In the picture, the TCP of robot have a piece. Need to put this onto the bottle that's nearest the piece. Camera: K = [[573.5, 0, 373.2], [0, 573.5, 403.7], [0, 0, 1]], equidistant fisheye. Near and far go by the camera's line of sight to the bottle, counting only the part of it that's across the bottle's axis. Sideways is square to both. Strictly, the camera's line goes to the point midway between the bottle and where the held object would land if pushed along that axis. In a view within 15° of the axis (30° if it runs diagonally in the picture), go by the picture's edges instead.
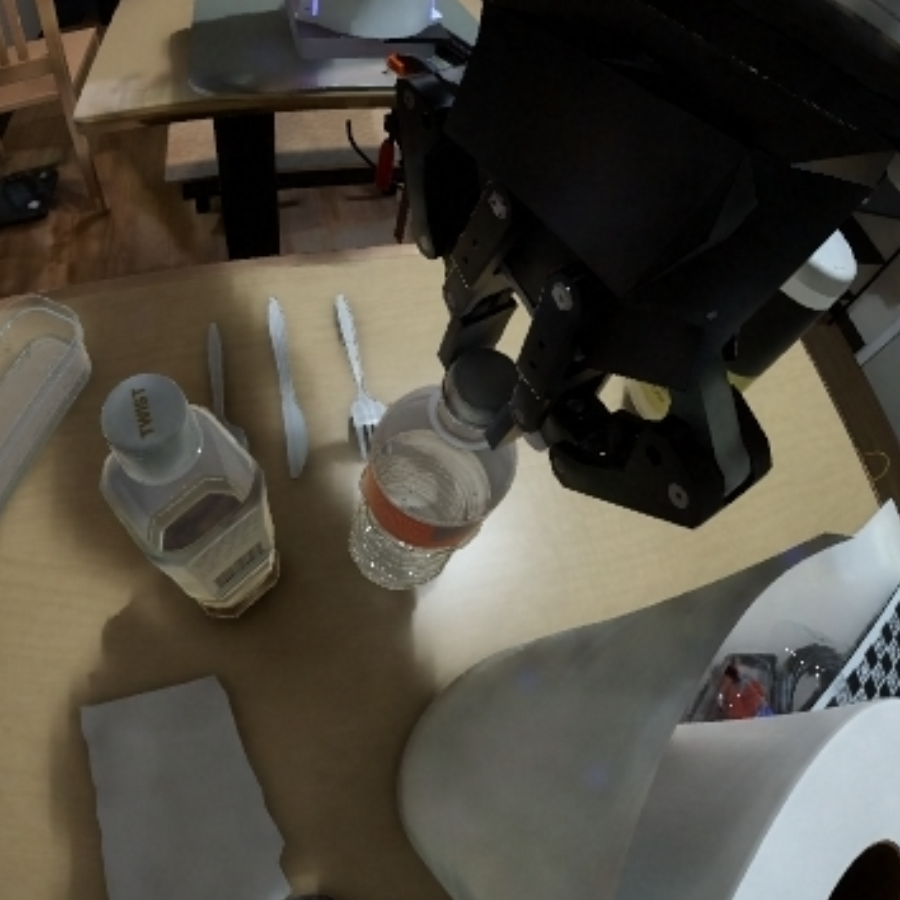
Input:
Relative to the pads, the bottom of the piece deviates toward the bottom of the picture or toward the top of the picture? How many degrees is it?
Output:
down, 1°

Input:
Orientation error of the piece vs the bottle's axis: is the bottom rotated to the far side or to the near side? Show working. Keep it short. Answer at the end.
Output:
Bottom at (481, 391)
10 mm back along its center line: (487, 381)
If it were straight, that would be at (489, 377)
The difference has a component of 3.7 px to the near side
At about 2.3 px/mm, that's 3.7 / 2.3 = 1.6 mm
Its top leans asin(1.6 / 10) = 9° that way, so its bottom points to the far side
Answer: far side

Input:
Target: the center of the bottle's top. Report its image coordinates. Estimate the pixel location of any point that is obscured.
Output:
(474, 400)

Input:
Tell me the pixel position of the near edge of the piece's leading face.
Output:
(464, 425)

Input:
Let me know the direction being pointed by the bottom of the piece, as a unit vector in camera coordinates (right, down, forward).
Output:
[-0.03, 0.36, 0.93]

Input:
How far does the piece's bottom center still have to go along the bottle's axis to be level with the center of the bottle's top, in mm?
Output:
3.0 mm

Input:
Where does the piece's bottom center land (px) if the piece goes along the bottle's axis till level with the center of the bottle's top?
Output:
(479, 396)

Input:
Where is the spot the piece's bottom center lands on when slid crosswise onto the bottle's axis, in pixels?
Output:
(476, 396)
